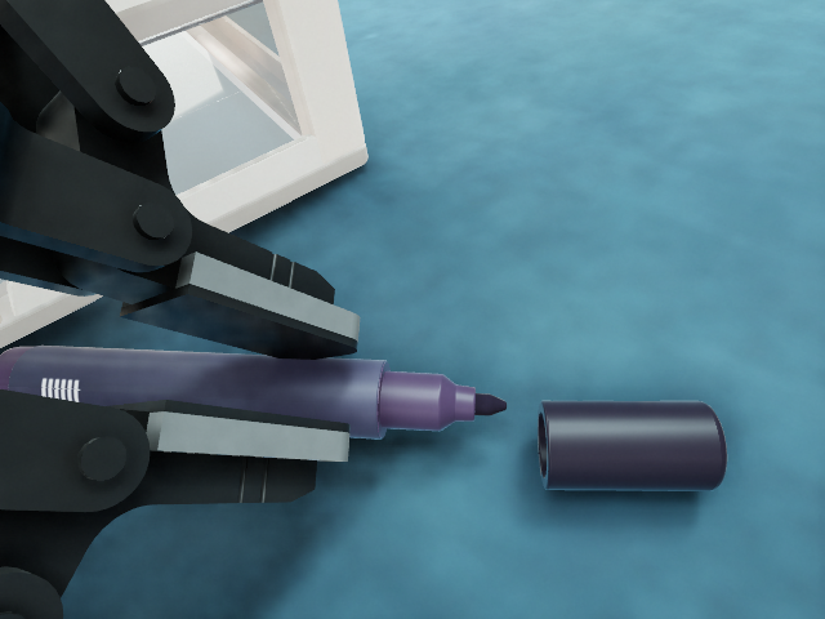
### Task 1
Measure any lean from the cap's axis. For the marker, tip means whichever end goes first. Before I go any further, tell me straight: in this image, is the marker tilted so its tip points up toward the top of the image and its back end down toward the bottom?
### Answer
No
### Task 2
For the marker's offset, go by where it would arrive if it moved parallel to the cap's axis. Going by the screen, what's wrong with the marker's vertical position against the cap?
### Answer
It's high
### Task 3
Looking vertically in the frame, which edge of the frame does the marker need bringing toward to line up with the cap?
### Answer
The bottom edge
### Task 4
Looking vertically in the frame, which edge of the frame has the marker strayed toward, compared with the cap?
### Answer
The top edge
